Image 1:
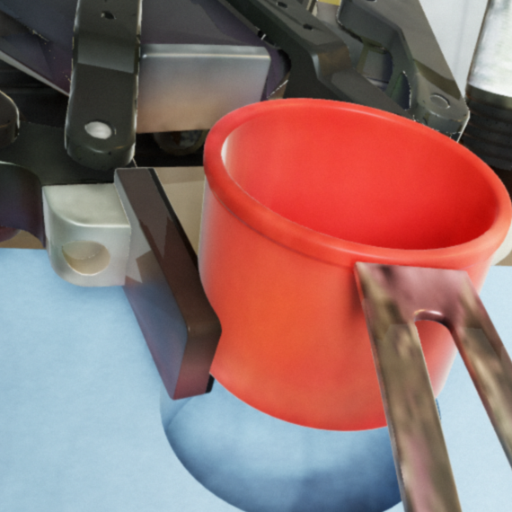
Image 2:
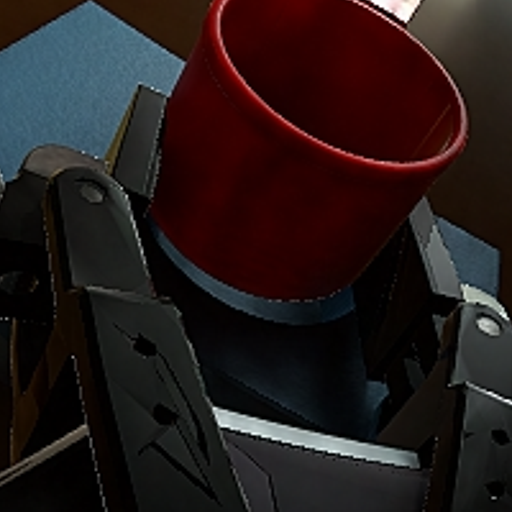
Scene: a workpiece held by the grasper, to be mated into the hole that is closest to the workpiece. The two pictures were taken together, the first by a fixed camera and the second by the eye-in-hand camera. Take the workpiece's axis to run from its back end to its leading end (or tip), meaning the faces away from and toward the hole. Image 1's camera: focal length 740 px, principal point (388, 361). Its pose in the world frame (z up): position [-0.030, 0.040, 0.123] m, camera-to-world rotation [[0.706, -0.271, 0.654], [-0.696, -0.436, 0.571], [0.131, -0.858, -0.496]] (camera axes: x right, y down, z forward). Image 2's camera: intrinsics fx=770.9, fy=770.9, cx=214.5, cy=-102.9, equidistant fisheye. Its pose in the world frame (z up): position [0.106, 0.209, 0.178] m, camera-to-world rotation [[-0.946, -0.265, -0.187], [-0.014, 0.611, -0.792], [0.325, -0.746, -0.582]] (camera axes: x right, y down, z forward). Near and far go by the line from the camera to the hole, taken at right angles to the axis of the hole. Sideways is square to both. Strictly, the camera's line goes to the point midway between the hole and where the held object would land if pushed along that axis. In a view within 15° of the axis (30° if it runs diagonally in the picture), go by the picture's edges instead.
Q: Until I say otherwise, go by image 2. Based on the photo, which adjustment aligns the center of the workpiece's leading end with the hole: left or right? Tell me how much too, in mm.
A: 2.6 mm right
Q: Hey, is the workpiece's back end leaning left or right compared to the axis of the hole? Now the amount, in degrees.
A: 1° left
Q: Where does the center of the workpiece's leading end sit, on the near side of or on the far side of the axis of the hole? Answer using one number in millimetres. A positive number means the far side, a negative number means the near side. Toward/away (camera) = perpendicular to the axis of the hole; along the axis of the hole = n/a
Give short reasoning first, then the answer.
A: Image 2: leading end at (259, 199), hole at (260, 220)
Image 1: leading end at (324, 338), hole at (306, 401)
Let g be the gap along the axis, d the offset away from image 2's camera, and s the offset to the right in image 2
s ≈ -2.6 mm
In image 2 it looks 3.3 mm out along the axis: 0.79 g + 0.61 d + 0.01 s = 3.3
In image 1 it looks 12.5 mm out along the axis: 0.65 g - 0.73 d - 0.22 s = 12.5
Solving: g = 10.0 mm, d = -7.5 mm
Answer: -7.5
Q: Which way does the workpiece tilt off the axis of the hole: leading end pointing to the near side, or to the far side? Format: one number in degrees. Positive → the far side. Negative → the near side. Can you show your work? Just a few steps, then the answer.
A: Leading end at (259, 199)
30 mm back along its center line: (328, 91)
If it were straight, that would be at (335, 85)
The difference has a component of 7.4 px to the near side
At about 2.52 px/mm, that's 7.4 / 2.52 = 2.9 mm
Its back end leans asin(2.9 / 30) = 6° that way, so its leading end points to the far side
Answer: 6
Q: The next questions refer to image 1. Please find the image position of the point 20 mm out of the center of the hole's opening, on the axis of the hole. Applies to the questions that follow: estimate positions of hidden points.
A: (324, 329)
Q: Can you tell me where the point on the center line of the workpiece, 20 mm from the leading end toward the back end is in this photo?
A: (344, 251)
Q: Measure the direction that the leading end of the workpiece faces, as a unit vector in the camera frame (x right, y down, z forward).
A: [-0.23, 0.74, 0.64]
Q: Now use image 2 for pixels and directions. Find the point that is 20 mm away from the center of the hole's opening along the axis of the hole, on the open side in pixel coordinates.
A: (306, 154)
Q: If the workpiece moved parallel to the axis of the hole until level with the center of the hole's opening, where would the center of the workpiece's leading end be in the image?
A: (237, 231)
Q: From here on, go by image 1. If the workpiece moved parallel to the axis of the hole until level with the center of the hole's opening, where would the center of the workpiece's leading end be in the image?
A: (315, 372)
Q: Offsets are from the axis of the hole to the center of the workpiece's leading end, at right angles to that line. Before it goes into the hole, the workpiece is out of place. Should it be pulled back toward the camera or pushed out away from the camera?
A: Pulled back
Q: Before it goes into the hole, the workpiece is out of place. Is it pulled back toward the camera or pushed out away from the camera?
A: Pushed out
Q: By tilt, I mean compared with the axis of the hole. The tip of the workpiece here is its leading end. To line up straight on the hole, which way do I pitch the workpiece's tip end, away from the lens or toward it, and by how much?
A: Away from the lens, 6°
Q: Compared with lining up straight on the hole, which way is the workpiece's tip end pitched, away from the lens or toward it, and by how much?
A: Toward the lens, 6°
